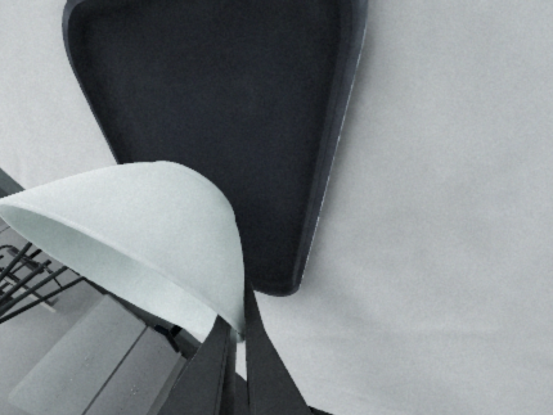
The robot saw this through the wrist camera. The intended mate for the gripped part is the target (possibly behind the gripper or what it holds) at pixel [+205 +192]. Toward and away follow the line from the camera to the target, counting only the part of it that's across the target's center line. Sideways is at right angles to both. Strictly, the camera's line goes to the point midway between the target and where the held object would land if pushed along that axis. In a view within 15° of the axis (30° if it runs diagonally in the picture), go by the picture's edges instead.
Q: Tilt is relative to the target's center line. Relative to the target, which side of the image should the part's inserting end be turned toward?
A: Right

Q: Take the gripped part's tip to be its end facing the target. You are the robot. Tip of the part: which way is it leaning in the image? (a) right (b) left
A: b

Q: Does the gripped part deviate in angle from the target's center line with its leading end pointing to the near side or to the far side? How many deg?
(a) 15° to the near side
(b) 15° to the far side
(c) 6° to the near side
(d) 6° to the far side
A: c

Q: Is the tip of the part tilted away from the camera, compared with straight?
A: No

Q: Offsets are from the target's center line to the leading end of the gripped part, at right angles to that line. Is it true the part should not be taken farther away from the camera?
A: No

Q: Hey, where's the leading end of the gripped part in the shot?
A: [187, 205]

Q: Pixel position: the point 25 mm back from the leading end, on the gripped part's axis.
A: [166, 238]

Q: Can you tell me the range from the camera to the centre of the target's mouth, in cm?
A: 16.4 cm

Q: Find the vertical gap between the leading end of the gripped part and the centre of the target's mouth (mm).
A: 28 mm

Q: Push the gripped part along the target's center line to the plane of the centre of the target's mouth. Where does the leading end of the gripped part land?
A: [210, 181]

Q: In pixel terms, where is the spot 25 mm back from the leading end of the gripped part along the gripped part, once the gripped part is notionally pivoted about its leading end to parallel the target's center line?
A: [162, 232]

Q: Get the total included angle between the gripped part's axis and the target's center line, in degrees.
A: 11°
